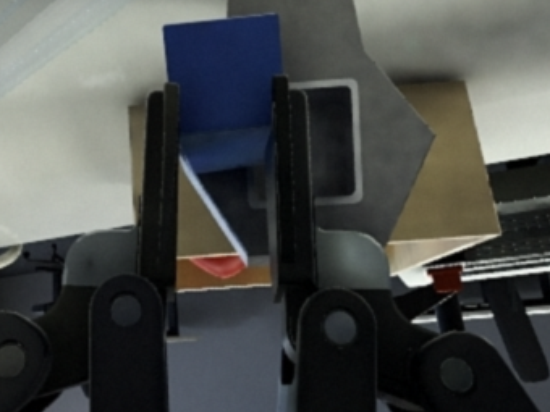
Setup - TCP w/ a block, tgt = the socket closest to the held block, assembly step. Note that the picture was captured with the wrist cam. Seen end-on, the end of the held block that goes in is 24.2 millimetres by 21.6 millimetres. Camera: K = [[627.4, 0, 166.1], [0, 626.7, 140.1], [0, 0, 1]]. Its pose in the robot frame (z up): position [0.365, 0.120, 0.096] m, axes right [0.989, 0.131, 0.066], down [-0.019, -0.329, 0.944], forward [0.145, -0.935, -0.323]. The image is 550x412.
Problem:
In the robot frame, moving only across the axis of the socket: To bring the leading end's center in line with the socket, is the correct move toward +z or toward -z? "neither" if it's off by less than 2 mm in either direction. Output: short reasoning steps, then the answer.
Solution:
Move to the right ≈ 18.4 mm, along [0.95, 0.24, 0.20]
Move away from the viewer ≈ -2.4 mm, along [0.20, 0.05, -0.98]
z: 18.4 × 0.2 + -2.4 × -0.98 = 6.0 mm
Final answer: +z
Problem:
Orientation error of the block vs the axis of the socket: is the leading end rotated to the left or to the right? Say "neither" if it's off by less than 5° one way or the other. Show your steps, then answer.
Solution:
Leading end at (227,122)
30 mm back along its center line: (226,68)
If it were straight, that would be at (223,69)
The difference has a component of 2.9 px to the right
At about 5.18 px/mm, that's 2.9 / 5.18 = 0.6 mm
Its rear end leans asin(0.6 / 30) = 1° that way, so its leading end points to the left
Final answer: neither
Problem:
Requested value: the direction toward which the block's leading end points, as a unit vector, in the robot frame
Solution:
[0.23, -0.97, 0.00]
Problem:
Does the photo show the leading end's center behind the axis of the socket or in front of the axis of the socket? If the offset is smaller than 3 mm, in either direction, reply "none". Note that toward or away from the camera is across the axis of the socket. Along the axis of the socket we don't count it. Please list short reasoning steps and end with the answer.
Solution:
Leading end at (227,122), socket at (304,142)
Gap along the axis ≈ 2.5 mm
Pushed straight in, it lands at (227,125)
Its miss has a component of 9.5 px away from the viewer
Scale that way ≈ 3.95 px/mm
Offset = 9.5 / 3.95 = 2.4 mm
Final answer: none
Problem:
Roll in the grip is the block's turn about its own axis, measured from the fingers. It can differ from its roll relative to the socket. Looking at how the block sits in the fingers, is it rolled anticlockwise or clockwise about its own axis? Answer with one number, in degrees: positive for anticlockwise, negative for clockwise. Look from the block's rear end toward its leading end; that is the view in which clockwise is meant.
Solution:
9
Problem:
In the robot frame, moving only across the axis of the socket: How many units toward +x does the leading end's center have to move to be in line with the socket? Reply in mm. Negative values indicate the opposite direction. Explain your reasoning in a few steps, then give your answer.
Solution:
Move to the right ≈ 18.4 mm, along [0.95, 0.24, 0.20]
Move away from the viewer ≈ -2.4 mm, along [0.20, 0.05, -0.98]
x: 18.4 × 0.95 + -2.4 × 0.2 = 17.0 mm
Final answer: 17.0
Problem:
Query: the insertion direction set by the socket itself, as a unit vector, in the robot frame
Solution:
[0.25, -0.97, 0.00]
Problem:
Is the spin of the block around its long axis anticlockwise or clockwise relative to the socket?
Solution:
anticlockwise
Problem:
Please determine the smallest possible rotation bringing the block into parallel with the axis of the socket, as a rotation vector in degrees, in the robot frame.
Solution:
[0, 0, 1]
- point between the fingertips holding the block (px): (226,102)
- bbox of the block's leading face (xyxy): [178, 70, 277, 176]
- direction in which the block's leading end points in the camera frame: [0.10, 0.32, 0.94]
